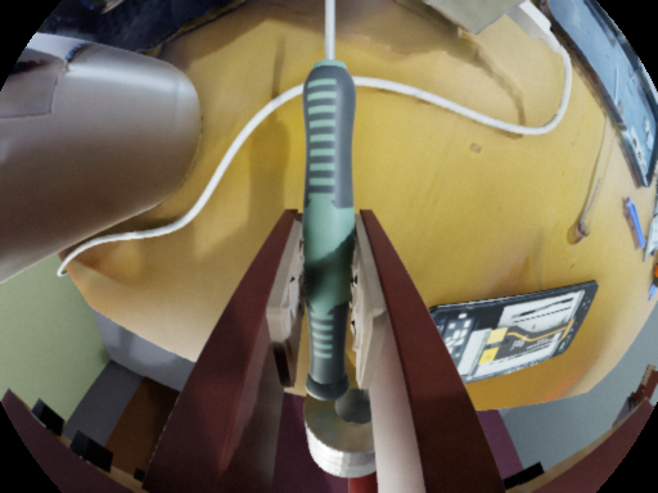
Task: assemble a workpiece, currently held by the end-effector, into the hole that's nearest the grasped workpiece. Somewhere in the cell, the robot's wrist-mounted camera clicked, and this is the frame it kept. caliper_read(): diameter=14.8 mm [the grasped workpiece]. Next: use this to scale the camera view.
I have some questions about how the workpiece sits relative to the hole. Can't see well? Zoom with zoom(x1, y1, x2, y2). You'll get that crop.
zoom(190, 233, 450, 493)
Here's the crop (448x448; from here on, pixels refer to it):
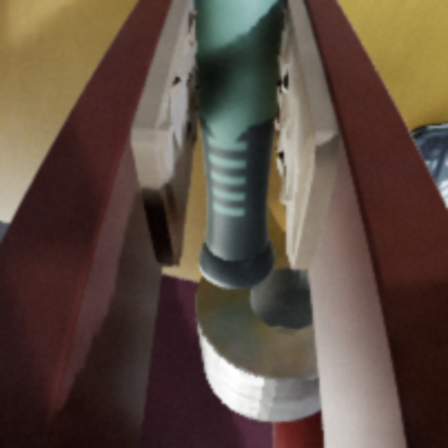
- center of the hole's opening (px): (288, 297)
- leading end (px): (236, 268)
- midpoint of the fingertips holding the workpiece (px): (238, 26)
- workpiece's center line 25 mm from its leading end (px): (237, 168)
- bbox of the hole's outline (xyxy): [250, 268, 327, 330]
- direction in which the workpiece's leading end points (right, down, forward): [-0.01, 0.97, 0.24]
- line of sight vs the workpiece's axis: 43°
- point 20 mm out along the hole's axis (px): (298, 243)

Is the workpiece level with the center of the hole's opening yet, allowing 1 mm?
no
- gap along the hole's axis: 9 mm
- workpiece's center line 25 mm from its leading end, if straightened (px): (236, 182)
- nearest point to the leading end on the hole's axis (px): (293, 274)
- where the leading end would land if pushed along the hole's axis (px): (236, 292)

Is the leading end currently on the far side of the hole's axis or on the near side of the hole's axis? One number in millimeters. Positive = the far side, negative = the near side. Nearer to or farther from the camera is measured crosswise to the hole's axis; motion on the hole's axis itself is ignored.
1

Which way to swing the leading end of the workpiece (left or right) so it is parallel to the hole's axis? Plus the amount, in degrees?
1° left

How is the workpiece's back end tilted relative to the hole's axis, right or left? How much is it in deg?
1° left

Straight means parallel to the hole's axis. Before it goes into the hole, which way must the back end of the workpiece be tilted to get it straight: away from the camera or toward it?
The back end must be tilted 9° toward the camera.

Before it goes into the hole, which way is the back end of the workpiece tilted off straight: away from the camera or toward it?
The back end is tilted 9° away from the camera.
